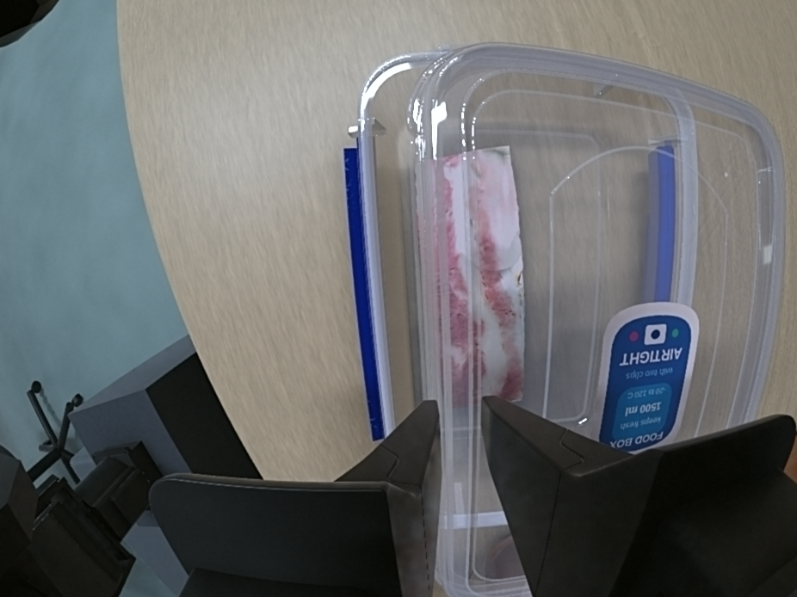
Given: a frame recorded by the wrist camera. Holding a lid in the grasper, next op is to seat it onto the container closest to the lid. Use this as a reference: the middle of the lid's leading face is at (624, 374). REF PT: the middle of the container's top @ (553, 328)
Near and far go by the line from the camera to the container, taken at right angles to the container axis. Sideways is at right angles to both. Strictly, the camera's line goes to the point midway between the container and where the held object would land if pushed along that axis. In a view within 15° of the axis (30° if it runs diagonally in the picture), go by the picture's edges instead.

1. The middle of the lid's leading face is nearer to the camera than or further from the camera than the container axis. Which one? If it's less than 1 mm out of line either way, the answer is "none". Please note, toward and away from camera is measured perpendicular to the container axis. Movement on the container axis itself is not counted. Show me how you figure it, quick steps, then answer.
Leading end at (624, 374), container at (553, 328)
Gap along the axis ≈ 18.7 mm
Pushed straight on, it lands at (603, 354)
Its miss has a component of 54.1 px further from the camera
Scale that way ≈ 2.21 px/mm
Offset = 54.1 / 2.21 = 24.5 mm
Final answer: further

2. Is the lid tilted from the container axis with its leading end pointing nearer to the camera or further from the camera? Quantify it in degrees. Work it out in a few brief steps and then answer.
If it were straight, the lid would be seen about 39° from end-on
It's seen about 39° from end-on
Its back end leans 39 - 39 = 0°
Final answer: 0 degrees

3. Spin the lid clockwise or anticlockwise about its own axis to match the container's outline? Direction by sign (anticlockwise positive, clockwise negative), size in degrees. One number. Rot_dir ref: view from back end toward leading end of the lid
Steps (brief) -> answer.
Across its leading end, its midline runs from (578, 568) to (622, 71)
Matched to the container, that would run from (579, 568) to (621, 70)
So it's rolled about 0°
Final answer: 0

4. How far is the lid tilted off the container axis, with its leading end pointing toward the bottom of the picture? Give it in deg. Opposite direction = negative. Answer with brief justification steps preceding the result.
Leading end at (624, 374)
10 mm back along its center line: (639, 385)
If it were straight, that would be at (638, 386)
The difference has a component of 1.9 px toward the top of the picture
At about 2.99 px/mm, that's 1.9 / 2.99 = 0.6 mm
Its back end leans asin(0.6 / 10) = 3° that way, so its leading end points toward the bottom of the picture
Final answer: 3

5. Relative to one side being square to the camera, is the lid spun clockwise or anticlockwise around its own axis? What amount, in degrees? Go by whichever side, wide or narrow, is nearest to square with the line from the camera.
34 degrees anticlockwise
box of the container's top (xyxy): [356, 56, 691, 531]
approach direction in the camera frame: [0.01, -0.31, 0.95]
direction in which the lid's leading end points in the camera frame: [-0.03, -0.26, 0.96]
